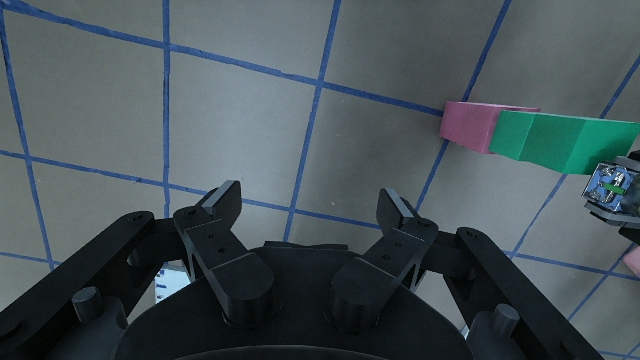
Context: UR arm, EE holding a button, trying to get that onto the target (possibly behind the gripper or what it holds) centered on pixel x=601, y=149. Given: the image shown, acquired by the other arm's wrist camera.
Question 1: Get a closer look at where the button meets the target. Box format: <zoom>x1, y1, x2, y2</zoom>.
<zoom>450, 100, 640, 290</zoom>
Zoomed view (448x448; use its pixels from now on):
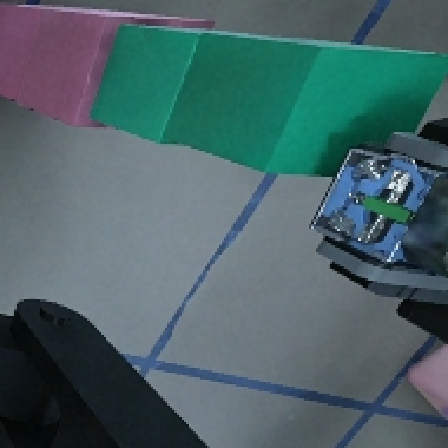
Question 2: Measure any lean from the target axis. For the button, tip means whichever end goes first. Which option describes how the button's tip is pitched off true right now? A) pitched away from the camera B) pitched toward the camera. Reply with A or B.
B
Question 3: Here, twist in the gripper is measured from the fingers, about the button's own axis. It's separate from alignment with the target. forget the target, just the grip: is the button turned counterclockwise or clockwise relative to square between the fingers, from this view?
counterclockwise
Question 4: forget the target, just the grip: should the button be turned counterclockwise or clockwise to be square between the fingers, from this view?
clockwise
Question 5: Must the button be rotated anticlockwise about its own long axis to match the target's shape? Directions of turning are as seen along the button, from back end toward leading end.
no
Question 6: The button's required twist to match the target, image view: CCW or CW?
CW
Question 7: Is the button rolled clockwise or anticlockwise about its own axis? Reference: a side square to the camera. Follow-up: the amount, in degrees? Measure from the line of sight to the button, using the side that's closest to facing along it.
anticlockwise, 20°
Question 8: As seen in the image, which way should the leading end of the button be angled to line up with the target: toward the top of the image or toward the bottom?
bottom
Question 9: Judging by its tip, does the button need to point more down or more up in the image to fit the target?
down
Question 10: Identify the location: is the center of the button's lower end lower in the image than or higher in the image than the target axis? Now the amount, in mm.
lower, 22.5 mm
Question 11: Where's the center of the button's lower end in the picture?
(359, 186)
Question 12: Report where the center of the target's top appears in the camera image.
(358, 117)
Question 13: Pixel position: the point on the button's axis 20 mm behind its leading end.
(431, 211)
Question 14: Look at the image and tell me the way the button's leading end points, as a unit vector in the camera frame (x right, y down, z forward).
[-0.12, -0.42, 0.90]
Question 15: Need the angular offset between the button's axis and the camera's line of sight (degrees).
61°
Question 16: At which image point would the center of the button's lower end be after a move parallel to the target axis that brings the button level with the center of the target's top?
(327, 175)
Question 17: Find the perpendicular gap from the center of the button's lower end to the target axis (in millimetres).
22.9 mm
